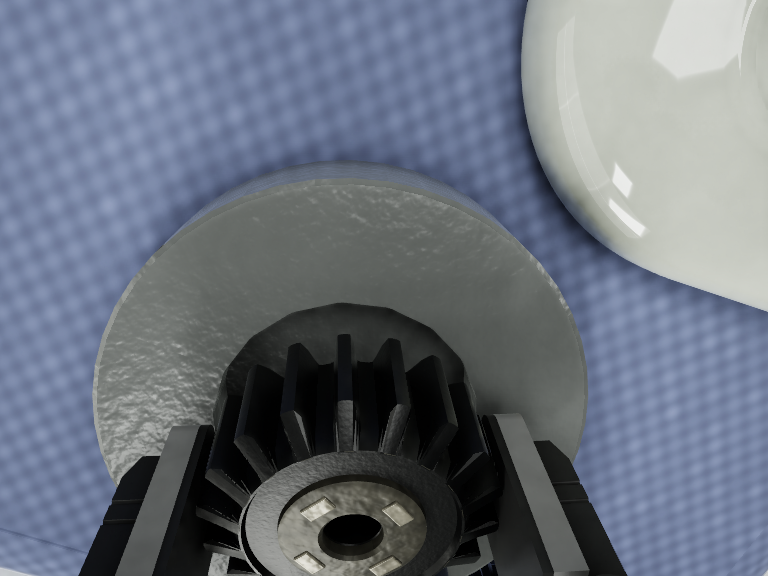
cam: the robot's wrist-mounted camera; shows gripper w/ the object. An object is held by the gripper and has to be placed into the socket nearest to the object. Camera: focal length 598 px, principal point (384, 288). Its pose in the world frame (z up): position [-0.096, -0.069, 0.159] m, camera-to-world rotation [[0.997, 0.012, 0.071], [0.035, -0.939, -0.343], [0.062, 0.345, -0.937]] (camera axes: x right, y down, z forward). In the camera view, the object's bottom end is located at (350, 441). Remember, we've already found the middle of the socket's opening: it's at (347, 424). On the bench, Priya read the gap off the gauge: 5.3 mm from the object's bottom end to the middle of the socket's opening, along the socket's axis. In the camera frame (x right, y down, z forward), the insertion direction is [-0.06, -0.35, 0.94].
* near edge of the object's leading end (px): (349, 331)
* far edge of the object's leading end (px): (351, 530)
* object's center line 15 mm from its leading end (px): (351, 501)
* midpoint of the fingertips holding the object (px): (351, 468)
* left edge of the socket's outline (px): (213, 428)
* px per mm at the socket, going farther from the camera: 4.2
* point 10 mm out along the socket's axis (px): (347, 454)
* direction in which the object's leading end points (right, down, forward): [-0.07, -0.49, 0.87]
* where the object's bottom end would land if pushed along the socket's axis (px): (350, 426)

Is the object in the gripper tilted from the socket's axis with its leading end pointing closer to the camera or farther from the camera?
closer

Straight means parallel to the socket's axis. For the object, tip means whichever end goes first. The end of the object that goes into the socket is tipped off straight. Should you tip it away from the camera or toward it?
away

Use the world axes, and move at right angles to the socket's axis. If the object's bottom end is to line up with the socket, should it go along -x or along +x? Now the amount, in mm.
1 mm -x

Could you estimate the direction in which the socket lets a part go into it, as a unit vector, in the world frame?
[0.00, 0.00, -1.00]

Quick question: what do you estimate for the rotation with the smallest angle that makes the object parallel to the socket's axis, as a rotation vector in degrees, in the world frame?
[-9, -1, 0]

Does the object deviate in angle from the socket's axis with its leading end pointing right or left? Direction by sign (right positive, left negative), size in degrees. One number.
-0.5
